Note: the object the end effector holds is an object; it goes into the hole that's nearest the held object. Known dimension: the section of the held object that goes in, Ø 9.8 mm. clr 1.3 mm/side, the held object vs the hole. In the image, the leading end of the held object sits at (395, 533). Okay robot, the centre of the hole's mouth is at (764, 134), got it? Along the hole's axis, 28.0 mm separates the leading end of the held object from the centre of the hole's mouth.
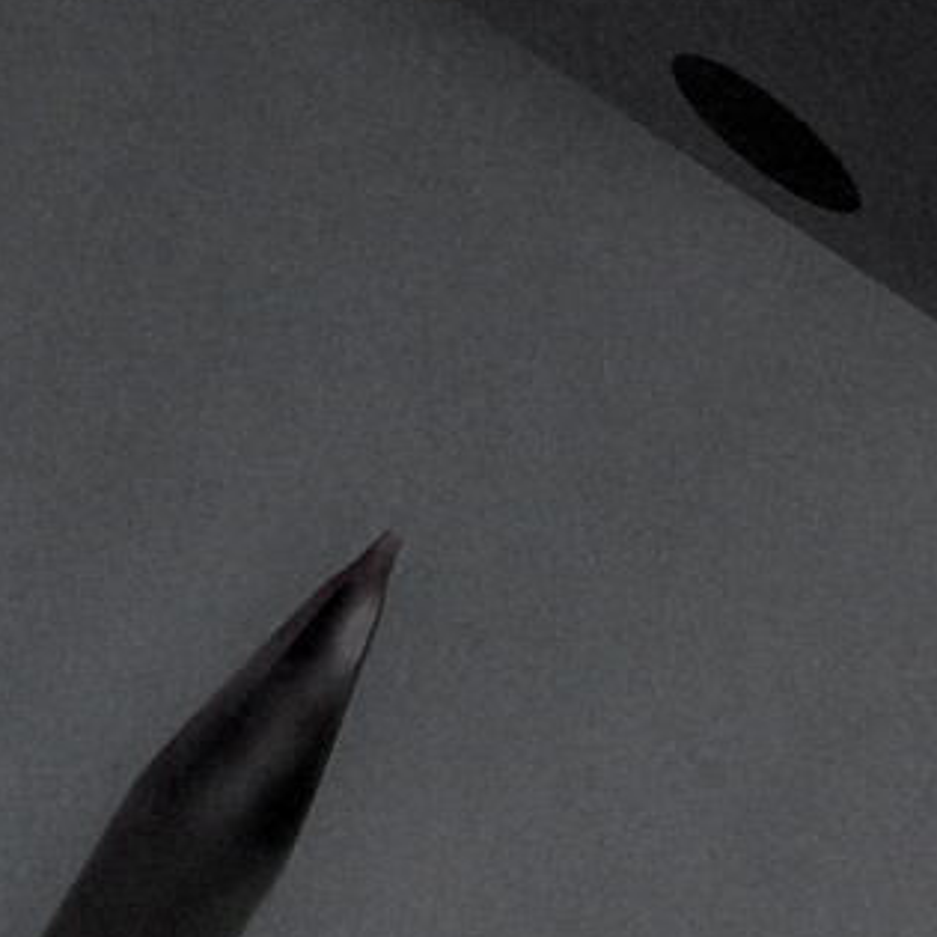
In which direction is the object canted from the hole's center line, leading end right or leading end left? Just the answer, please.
left
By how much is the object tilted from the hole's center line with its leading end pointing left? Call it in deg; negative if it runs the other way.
9
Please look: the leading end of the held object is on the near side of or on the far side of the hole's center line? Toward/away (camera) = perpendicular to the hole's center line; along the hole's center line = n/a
far side
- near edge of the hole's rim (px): (788, 108)
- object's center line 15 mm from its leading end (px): (250, 758)
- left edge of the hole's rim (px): (671, 58)
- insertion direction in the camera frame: [0.65, -0.75, -0.13]
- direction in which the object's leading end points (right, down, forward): [0.53, -0.84, -0.12]
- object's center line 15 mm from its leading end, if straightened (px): (218, 734)
